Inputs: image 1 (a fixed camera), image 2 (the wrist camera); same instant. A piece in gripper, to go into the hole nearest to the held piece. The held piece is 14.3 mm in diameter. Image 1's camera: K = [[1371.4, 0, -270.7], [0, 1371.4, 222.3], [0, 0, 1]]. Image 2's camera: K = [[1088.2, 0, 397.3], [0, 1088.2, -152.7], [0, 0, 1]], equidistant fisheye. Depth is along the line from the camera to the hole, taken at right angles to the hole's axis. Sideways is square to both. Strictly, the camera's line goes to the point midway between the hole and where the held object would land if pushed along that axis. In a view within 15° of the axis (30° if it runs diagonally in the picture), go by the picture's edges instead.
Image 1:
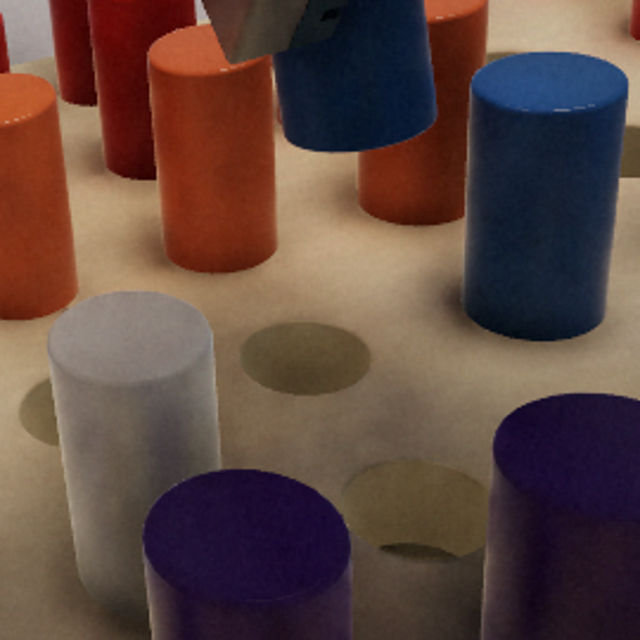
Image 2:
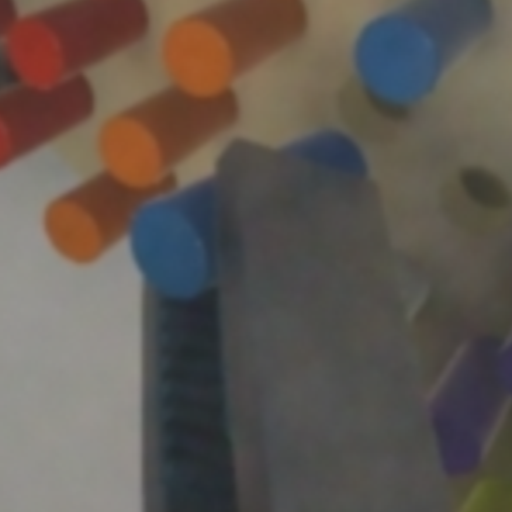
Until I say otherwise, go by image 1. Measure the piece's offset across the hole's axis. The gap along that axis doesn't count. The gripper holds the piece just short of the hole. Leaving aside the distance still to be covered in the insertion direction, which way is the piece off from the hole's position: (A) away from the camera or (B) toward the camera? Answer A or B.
B
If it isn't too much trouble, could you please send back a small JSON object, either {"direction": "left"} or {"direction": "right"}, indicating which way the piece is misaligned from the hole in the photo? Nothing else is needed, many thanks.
{"direction": "right"}
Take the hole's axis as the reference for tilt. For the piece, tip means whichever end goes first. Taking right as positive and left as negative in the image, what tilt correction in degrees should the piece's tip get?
-6°
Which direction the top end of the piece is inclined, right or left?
It is inclined to the left.
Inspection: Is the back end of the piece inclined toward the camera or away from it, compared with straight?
The back end is inclined 8° away from the camera.
